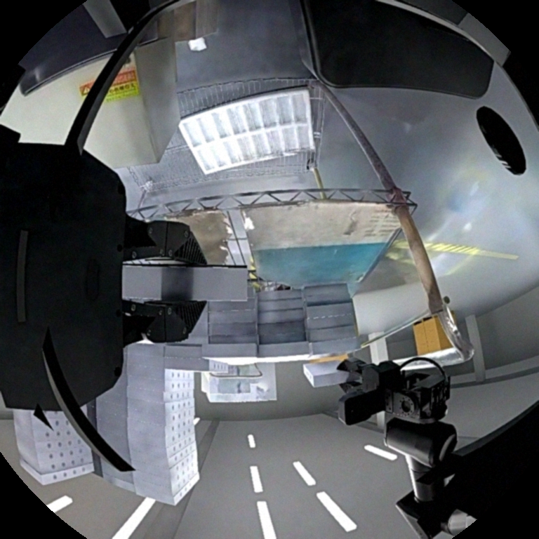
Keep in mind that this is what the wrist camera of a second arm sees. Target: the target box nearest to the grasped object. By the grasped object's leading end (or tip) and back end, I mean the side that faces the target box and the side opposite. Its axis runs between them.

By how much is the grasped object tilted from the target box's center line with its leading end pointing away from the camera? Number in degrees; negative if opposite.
-11
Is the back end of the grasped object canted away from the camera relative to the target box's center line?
Yes
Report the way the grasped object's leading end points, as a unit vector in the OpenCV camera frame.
[-0.08, -0.96, 0.27]
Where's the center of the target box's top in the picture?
(329, 355)
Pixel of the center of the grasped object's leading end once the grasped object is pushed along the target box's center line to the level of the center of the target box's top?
(326, 356)
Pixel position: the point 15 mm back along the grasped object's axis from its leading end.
(328, 371)
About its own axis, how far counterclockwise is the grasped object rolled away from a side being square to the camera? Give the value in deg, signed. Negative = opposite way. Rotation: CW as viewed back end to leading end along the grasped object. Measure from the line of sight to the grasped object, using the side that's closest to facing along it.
-12
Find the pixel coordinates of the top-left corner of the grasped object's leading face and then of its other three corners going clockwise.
(303, 364), (338, 359), (359, 368), (313, 375)
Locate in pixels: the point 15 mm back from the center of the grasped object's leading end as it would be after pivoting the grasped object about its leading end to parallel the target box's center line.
(328, 371)
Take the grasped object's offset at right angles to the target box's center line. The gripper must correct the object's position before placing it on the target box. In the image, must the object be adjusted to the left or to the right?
To the right
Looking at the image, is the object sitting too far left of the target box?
Yes
